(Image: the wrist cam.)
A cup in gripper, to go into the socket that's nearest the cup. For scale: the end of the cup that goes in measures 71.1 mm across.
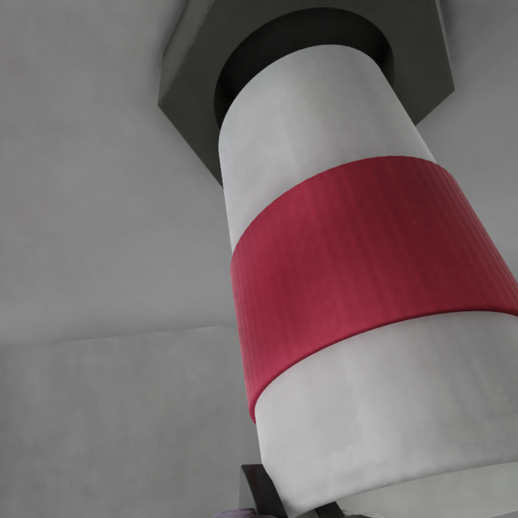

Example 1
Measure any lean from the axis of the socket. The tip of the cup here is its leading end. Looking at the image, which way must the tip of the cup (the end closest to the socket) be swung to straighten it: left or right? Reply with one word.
right
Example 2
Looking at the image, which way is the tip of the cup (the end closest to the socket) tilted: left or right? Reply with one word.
left
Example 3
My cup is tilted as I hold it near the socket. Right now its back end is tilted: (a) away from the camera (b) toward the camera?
b
